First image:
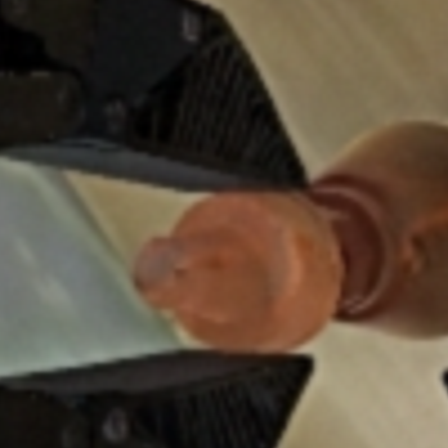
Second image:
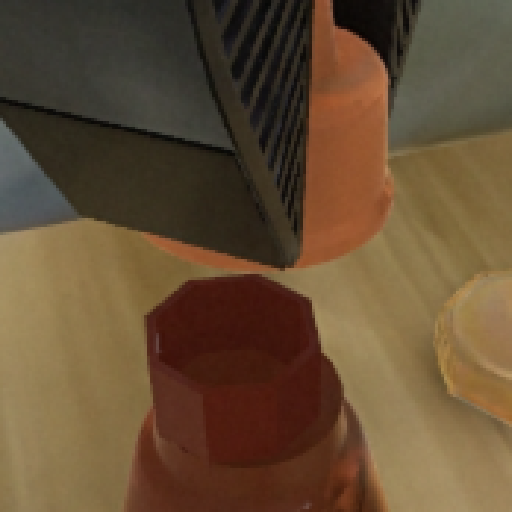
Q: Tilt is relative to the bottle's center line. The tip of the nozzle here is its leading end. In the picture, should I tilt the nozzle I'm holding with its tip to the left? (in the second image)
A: No
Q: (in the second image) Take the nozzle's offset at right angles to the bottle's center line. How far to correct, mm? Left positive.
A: 4.2 mm
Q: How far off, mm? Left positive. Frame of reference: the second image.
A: -4.2 mm
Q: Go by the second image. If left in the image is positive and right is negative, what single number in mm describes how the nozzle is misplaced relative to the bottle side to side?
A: -4.2 mm
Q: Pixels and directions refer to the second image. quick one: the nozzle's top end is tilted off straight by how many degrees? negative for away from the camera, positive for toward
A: -6°
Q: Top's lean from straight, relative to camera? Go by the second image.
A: 6° away from the camera.
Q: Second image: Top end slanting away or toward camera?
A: away
